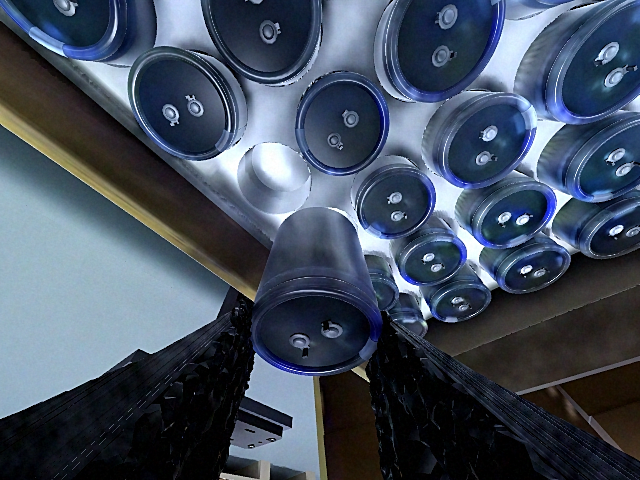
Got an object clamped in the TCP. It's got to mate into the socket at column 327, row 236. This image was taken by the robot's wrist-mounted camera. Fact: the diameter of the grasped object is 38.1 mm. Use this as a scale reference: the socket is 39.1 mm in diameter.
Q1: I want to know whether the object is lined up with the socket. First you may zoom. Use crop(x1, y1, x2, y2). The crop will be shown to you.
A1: crop(140, 50, 480, 390)
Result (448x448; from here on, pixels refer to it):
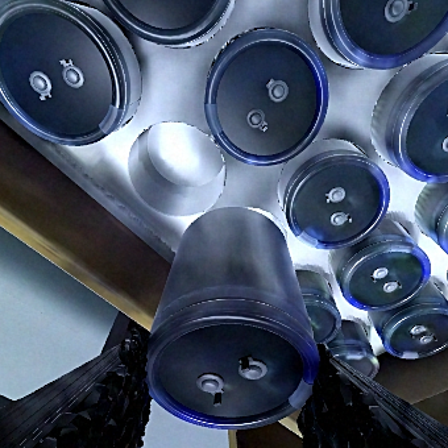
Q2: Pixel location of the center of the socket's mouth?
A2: (246, 245)
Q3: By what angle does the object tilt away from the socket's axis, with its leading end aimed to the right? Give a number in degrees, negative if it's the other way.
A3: 0
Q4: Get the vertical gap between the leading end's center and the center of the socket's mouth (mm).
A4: 33.4 mm
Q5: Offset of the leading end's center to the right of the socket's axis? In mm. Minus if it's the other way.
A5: -5.4
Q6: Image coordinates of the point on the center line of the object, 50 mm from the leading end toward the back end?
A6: (231, 381)
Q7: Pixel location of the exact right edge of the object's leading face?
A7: (288, 254)
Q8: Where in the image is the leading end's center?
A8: (233, 256)
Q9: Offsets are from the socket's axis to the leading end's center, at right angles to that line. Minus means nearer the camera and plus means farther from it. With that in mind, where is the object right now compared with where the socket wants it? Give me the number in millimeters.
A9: -17.7 mm
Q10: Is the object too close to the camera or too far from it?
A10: Too close
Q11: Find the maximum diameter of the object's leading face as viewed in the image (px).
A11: 109 px
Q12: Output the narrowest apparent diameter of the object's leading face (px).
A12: 93 px
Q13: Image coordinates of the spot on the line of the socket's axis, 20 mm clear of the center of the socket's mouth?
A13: (248, 272)
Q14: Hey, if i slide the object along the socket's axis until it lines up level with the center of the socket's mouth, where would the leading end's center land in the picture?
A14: (233, 212)
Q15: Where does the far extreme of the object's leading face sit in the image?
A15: (235, 299)
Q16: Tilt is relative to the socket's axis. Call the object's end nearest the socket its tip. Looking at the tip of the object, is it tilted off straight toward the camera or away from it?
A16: Away
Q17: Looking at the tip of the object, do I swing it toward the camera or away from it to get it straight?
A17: Toward
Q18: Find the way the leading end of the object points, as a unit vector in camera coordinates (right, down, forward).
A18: [0.00, -0.51, 0.86]
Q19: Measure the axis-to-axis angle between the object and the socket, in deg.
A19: 4°
